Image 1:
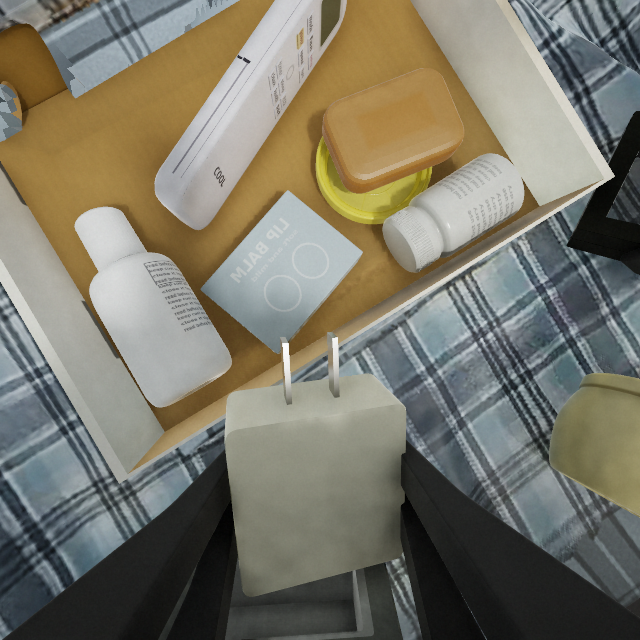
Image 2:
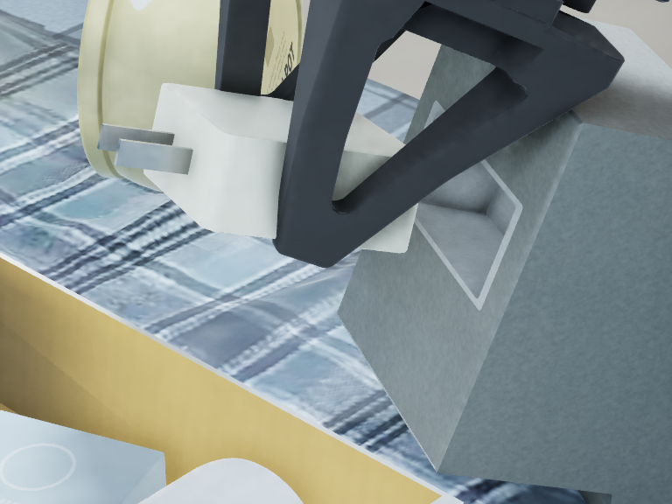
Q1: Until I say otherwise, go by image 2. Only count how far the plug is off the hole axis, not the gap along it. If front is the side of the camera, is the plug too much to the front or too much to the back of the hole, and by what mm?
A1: Too much to the back, 13 mm.

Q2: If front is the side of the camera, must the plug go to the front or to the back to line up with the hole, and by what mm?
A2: To the front, 13 mm.

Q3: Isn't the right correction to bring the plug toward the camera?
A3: Yes

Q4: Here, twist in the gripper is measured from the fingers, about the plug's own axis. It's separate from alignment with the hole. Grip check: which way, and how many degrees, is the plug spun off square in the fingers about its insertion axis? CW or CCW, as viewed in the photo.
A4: CCW 12°

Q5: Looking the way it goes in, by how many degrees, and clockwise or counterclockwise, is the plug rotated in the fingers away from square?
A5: It's rotated 12° counterclockwise away from square.

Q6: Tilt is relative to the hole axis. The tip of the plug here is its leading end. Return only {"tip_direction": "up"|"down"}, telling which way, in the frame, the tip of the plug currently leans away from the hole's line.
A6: {"tip_direction": "up"}

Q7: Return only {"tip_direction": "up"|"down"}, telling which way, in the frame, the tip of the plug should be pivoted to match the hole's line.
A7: {"tip_direction": "down"}

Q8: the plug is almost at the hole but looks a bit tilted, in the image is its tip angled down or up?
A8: its tip is angled up.

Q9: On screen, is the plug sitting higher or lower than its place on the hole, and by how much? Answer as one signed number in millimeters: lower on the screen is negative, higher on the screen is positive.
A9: +2 mm

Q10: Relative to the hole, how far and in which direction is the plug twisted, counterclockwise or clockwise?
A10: It's twisted 11° counterclockwise.

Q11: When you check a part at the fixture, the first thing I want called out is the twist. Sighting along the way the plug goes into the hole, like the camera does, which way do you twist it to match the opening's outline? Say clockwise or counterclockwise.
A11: clockwise

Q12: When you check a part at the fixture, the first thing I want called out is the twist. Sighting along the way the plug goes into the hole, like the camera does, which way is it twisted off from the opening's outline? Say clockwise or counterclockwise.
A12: counterclockwise
